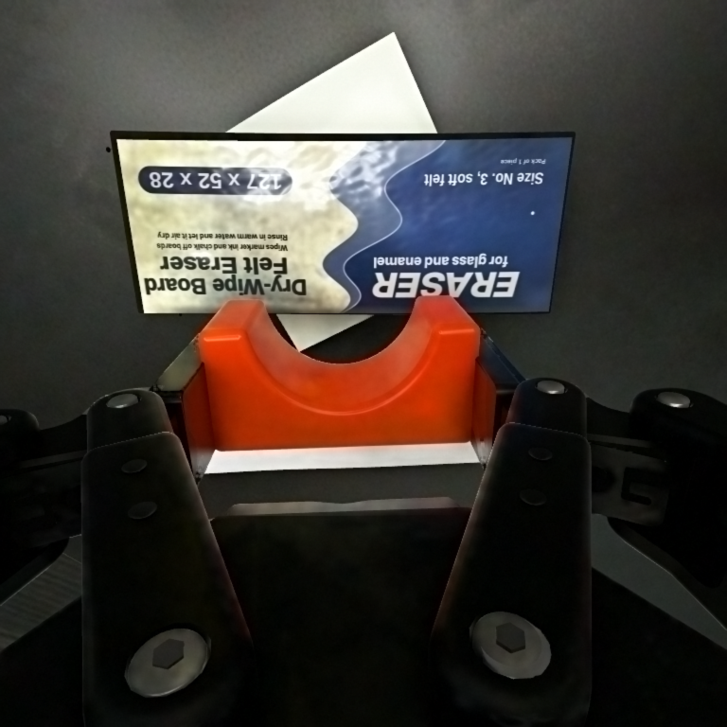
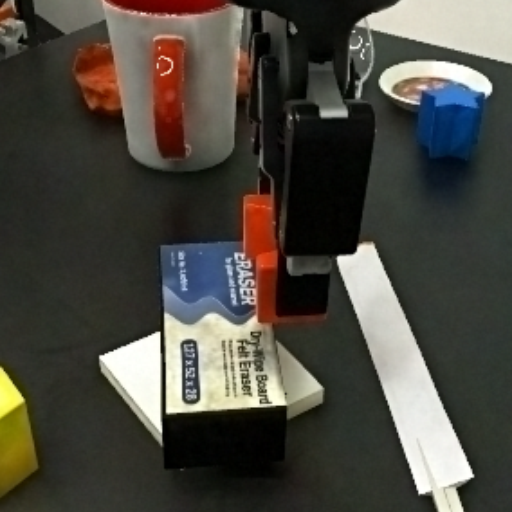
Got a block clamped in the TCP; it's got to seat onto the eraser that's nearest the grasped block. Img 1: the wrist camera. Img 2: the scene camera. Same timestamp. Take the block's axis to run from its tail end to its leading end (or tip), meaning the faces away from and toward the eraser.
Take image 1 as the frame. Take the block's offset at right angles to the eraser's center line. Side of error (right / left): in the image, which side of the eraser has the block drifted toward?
Left

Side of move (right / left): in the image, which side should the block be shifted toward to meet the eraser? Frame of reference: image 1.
Right

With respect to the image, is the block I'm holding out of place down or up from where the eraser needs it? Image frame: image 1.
down
